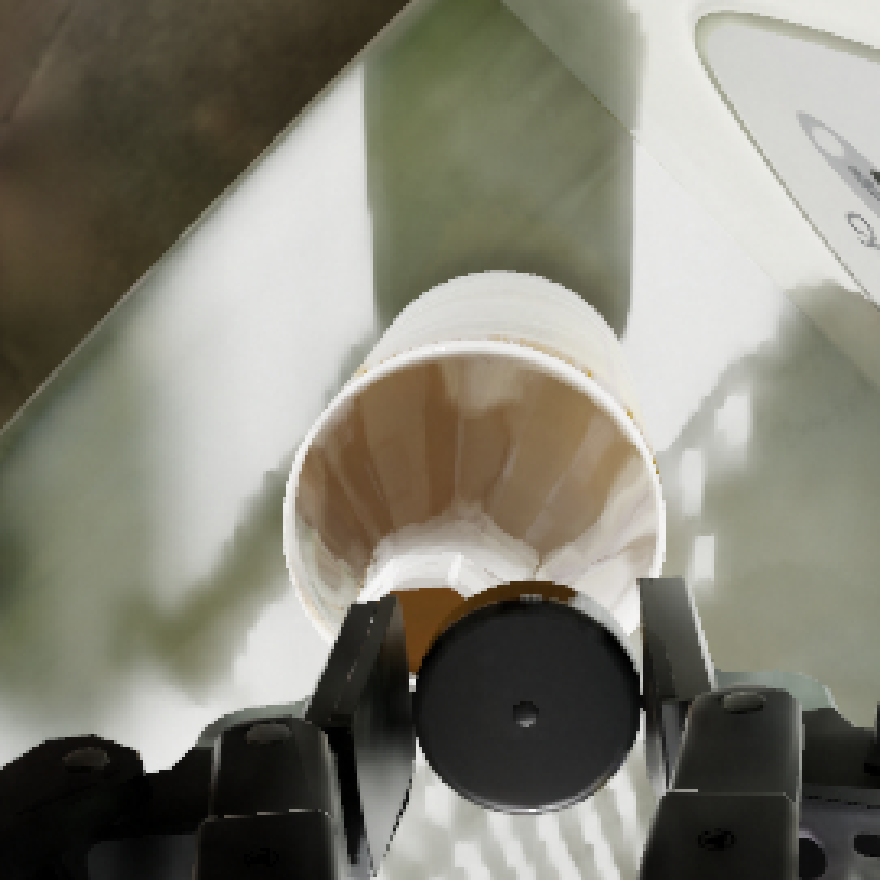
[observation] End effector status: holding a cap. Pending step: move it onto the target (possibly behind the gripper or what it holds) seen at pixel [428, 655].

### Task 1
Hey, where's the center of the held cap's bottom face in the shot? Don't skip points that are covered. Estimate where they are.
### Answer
[529, 686]
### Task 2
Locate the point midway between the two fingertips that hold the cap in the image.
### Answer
[524, 657]
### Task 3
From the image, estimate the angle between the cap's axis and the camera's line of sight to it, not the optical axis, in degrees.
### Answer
16 degrees
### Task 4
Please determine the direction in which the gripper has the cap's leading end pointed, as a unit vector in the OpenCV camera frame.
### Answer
[0.05, 0.14, 0.99]
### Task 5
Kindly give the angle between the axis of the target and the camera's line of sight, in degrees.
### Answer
25 degrees
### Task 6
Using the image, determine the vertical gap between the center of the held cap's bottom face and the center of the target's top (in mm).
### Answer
3.0 mm
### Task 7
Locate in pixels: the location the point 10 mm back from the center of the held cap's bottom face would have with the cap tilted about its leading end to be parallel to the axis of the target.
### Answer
[526, 718]
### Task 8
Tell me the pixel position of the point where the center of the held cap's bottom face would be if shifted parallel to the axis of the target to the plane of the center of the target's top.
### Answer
[530, 677]
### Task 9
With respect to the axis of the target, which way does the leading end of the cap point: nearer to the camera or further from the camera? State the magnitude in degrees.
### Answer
further, 9 degrees
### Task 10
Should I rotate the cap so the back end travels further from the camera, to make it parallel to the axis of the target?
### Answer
yes
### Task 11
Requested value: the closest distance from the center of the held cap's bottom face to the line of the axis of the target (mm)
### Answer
14.1 mm
